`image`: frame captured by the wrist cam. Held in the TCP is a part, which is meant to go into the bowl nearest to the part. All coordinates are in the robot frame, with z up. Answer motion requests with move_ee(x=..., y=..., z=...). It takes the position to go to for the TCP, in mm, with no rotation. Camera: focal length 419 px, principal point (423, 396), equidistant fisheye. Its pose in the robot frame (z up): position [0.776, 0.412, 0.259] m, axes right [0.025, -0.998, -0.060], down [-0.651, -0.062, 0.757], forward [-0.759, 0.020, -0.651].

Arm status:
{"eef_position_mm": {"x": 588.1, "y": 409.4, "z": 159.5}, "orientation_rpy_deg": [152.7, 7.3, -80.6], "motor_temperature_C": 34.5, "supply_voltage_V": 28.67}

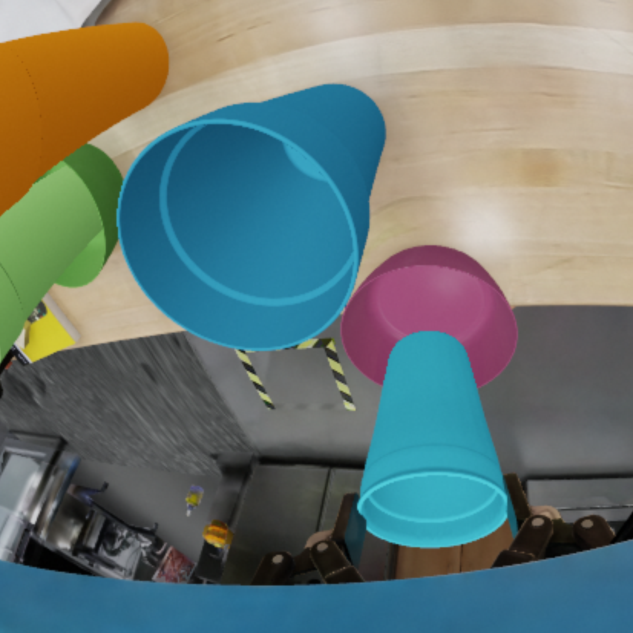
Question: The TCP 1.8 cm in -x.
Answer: move_ee(x=570.1, y=409.4, z=159.5)
